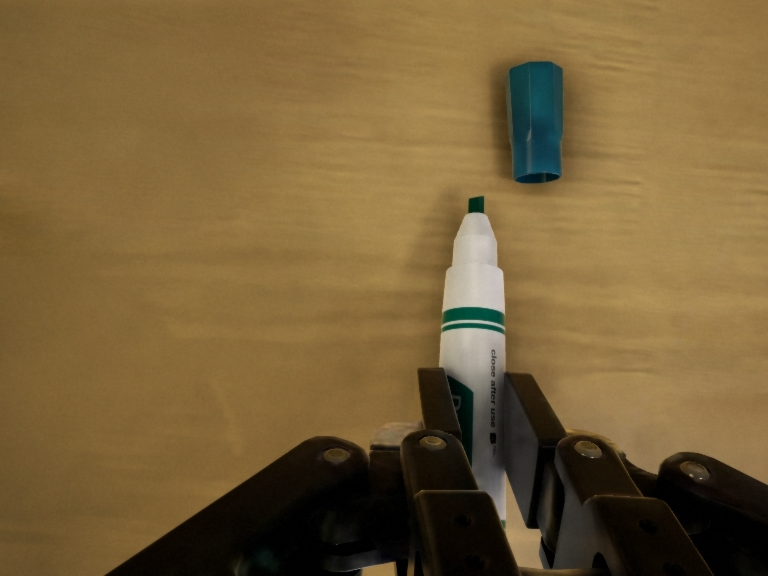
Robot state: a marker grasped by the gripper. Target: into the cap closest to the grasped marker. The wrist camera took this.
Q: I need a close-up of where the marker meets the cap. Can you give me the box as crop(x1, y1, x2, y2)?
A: crop(320, 70, 580, 330)
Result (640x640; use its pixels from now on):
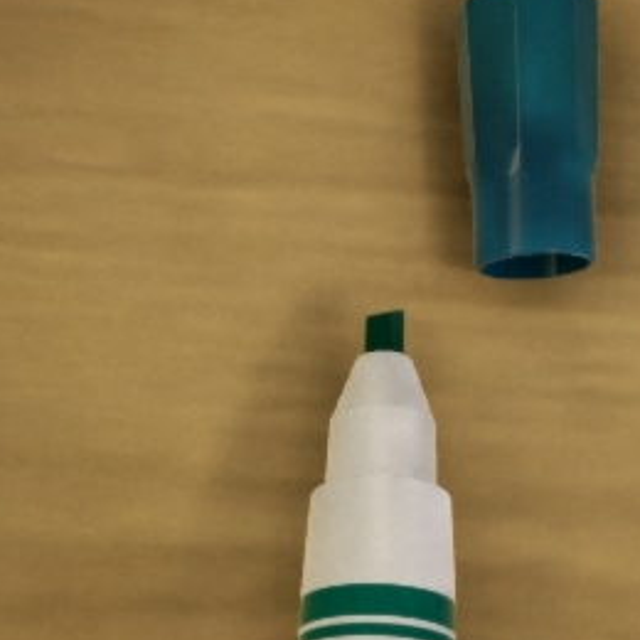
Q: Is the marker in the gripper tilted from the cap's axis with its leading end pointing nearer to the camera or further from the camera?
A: Further
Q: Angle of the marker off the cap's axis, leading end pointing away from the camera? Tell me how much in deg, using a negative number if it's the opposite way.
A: 15
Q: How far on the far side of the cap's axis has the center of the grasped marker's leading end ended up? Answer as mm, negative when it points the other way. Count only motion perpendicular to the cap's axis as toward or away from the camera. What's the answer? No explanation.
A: -10.0
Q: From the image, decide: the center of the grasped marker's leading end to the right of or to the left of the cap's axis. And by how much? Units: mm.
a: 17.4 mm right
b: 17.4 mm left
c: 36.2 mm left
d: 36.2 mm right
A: b
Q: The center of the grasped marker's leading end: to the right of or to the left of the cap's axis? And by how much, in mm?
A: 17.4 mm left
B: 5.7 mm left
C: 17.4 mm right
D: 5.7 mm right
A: A
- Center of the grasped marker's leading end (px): [388, 306]
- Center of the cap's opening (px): [535, 266]
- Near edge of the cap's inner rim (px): [537, 254]
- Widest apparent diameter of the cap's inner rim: 109 px
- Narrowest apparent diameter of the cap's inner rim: 24 px
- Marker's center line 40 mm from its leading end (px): [380, 634]
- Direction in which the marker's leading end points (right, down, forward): [0.07, -0.95, 0.31]
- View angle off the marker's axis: 64°
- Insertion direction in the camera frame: [-0.02, -1.00, 0.07]
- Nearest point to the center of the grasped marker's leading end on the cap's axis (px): [537, 314]
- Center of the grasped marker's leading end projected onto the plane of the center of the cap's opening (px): [387, 256]
